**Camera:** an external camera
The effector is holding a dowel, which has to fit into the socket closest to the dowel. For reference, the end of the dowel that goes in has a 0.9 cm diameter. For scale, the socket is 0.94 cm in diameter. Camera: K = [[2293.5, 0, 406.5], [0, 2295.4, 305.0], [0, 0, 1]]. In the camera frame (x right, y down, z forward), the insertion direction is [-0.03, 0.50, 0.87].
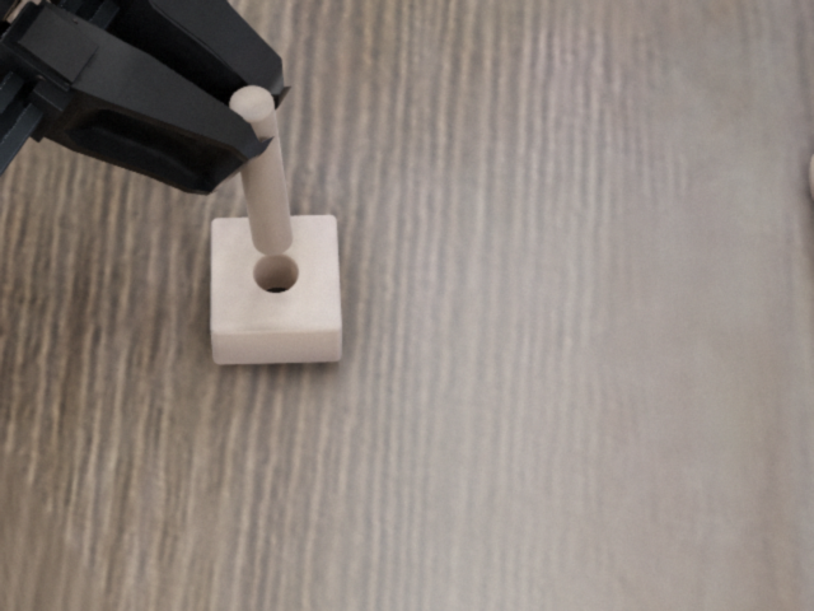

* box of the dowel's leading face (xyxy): [252, 221, 293, 256]
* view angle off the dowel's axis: 33 deg
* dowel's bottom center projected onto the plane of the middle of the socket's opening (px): [274, 273]
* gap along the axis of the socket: 15 mm
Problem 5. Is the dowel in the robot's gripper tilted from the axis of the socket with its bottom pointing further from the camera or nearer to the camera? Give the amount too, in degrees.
nearer, 2 deg
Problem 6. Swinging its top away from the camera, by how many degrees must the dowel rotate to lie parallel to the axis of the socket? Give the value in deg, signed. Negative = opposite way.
-2
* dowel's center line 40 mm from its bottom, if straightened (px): [268, 135]
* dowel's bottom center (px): [272, 238]
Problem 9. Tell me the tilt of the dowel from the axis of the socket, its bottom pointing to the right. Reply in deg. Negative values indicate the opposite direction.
3
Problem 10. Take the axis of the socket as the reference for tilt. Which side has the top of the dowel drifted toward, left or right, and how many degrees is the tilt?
Left, 3°
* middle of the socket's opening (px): [275, 272]
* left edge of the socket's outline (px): [253, 273]
